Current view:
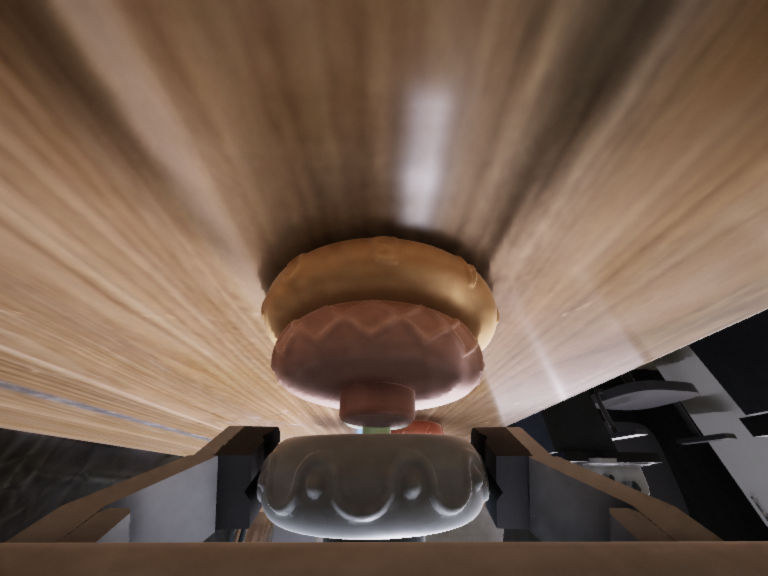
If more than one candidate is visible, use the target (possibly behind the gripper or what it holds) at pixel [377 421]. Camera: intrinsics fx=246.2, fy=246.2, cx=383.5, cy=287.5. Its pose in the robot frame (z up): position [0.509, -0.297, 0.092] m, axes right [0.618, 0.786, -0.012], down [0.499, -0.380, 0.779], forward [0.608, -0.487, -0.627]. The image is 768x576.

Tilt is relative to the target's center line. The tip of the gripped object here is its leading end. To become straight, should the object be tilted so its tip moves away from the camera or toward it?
It should be tilted so its tip moves away from the camera.

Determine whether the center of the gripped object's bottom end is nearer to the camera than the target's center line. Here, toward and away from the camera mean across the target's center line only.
yes

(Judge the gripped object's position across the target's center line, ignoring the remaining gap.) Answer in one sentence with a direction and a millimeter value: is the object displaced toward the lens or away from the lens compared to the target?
It is displaced 4.7 mm toward the lens.

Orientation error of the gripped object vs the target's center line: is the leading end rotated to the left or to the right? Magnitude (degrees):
left, 1.3°

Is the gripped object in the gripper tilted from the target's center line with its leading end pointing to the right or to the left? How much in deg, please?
left, 1.3°

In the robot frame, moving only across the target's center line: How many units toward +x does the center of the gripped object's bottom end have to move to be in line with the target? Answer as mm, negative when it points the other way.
+3.9

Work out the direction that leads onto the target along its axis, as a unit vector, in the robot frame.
[0.00, 0.00, -1.00]

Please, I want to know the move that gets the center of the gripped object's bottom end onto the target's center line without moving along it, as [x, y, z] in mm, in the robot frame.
[3.9, -2.7, 0.0]

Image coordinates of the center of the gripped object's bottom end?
(375, 437)

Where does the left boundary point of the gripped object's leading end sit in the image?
(284, 438)

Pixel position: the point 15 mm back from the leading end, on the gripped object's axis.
(374, 501)

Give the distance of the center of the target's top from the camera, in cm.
9.4 cm

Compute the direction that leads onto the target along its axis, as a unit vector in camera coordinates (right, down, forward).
[0.01, -0.78, 0.63]

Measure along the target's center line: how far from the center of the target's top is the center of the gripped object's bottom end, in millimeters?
5.4 mm

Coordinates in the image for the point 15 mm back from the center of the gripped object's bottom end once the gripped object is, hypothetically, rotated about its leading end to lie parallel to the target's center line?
(373, 502)

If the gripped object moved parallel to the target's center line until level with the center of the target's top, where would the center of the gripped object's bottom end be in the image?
(375, 418)
